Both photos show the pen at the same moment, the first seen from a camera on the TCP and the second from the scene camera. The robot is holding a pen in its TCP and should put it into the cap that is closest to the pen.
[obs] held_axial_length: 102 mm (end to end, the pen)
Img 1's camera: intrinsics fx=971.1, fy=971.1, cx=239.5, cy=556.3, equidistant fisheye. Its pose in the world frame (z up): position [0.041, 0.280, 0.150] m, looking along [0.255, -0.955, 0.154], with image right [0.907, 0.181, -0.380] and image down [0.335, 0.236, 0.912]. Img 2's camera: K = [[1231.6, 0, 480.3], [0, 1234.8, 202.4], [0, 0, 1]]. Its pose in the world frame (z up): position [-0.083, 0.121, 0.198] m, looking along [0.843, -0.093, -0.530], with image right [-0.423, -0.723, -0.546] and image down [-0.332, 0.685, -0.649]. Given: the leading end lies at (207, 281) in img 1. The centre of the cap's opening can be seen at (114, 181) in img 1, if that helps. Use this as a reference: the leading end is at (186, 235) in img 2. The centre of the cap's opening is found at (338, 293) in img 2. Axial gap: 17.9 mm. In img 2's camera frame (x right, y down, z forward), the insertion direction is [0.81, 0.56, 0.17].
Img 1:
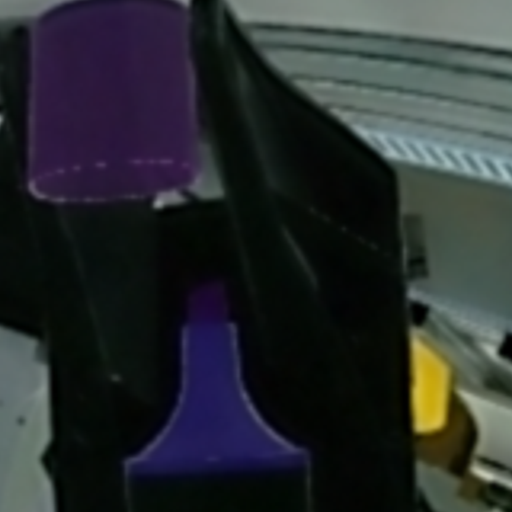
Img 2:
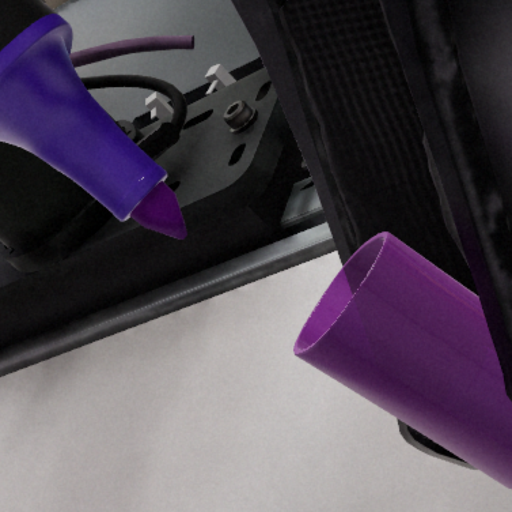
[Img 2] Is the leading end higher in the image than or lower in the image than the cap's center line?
Lower
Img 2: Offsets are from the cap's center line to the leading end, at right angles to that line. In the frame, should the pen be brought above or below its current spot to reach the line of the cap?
Above
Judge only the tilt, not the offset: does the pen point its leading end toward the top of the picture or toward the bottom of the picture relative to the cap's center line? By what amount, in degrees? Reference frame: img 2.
8.3° down
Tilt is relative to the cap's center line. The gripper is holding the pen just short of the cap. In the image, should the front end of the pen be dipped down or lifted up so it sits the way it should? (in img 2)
up
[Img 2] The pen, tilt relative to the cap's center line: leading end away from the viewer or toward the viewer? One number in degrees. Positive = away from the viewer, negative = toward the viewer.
-1.0
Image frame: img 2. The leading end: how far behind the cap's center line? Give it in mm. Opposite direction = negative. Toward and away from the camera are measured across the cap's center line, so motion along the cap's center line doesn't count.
13.3
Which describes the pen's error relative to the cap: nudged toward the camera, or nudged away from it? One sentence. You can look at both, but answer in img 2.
It's nudged away from the camera.
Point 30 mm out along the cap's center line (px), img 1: (120, 369)
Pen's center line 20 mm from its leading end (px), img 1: (214, 414)
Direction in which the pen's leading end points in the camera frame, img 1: [-0.05, -0.98, -0.17]
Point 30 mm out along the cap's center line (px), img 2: (112, 144)
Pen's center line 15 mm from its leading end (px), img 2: (92, 151)
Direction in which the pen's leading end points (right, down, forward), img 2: [0.73, 0.67, 0.13]
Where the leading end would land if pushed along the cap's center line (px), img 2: (309, 315)
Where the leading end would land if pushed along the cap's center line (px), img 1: (201, 169)
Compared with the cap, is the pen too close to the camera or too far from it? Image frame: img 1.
Too close
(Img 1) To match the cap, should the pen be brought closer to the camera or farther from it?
Farther
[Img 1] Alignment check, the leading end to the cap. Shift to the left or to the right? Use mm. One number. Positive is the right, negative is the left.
-13.4
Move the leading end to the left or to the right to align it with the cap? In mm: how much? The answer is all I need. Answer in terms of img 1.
13.4 mm left
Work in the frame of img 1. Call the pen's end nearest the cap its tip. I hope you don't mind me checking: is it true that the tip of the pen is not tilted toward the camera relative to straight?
No
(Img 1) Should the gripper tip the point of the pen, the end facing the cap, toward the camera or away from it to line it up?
Away from it
